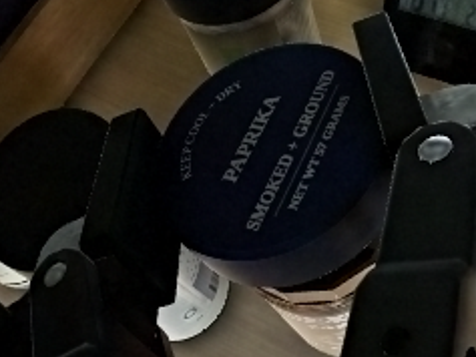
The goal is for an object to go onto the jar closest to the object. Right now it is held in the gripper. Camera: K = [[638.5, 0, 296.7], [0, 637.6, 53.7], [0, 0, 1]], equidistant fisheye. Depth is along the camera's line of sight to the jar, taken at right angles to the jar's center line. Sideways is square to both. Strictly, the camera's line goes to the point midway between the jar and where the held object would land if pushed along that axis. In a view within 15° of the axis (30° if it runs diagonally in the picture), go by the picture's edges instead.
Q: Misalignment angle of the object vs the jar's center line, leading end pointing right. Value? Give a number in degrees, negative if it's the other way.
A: 7

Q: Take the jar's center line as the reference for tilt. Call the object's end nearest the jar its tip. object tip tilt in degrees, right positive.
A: 7

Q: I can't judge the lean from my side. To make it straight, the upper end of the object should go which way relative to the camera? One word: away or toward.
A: toward

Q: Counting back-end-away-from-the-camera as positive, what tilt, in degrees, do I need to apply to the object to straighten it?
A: -11 degrees

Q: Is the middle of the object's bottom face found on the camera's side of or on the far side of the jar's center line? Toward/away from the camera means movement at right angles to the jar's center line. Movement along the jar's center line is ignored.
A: camera's side

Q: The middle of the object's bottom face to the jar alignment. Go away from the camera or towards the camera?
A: away

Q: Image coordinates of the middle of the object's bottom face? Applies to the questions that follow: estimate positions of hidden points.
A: (288, 174)

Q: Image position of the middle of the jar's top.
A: (306, 205)

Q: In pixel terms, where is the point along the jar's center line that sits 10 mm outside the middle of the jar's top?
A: (298, 188)

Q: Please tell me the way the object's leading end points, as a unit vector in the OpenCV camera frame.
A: [0.37, 0.64, 0.68]

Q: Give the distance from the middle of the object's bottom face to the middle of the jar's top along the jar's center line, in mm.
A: 22.5 mm

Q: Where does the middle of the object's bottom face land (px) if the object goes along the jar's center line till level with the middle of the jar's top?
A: (307, 213)

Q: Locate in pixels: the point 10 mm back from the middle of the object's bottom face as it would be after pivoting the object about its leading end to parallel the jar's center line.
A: (277, 153)
